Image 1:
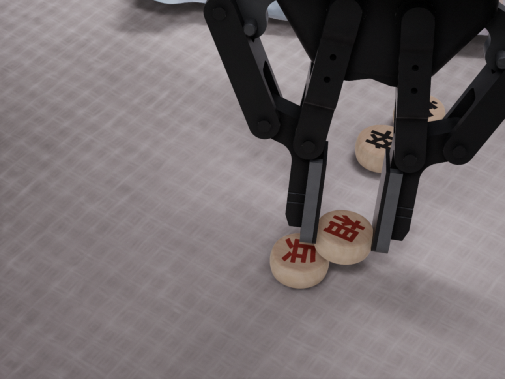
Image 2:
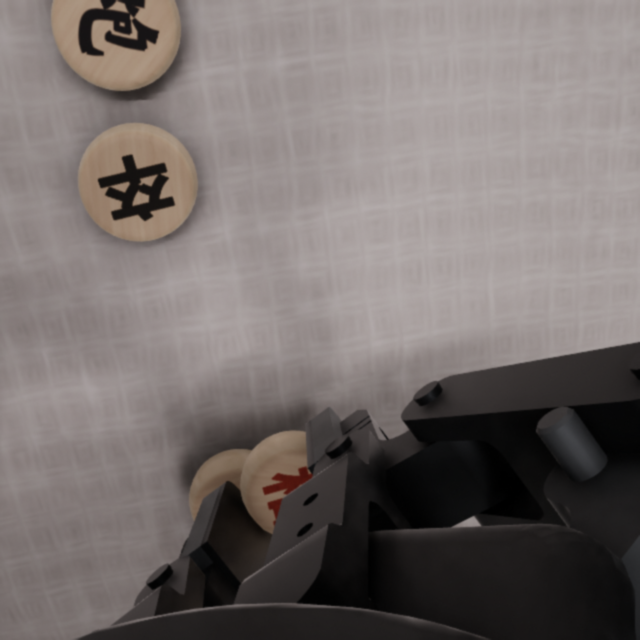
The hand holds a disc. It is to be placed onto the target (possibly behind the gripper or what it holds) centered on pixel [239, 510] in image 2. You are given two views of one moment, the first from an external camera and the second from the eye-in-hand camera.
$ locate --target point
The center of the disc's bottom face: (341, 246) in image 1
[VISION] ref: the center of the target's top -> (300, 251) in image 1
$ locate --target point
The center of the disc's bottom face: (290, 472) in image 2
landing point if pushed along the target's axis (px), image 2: (289, 466)
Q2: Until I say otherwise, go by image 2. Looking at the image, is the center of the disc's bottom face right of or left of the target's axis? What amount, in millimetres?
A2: 13.5 mm right
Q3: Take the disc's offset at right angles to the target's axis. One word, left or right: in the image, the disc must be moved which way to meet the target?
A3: left
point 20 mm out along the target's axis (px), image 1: (302, 216)
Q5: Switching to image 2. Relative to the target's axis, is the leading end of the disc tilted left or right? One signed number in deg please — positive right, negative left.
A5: -1
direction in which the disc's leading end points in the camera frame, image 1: [-0.08, 0.77, 0.64]
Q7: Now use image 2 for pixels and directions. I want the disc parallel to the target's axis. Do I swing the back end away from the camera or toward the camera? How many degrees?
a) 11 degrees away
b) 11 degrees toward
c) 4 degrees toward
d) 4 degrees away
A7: d
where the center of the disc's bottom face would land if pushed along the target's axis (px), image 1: (341, 251)
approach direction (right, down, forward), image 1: [-0.03, 0.74, 0.67]
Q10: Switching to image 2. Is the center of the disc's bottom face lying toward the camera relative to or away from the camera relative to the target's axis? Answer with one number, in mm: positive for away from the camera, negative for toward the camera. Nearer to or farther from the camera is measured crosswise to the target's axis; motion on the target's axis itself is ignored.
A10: -10.3
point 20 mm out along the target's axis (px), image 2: (243, 563)
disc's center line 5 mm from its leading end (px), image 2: (293, 482)
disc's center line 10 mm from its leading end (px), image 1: (345, 228)
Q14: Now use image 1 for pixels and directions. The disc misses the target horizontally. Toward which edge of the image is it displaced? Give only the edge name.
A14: right
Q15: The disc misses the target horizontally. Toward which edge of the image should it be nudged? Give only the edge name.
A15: left
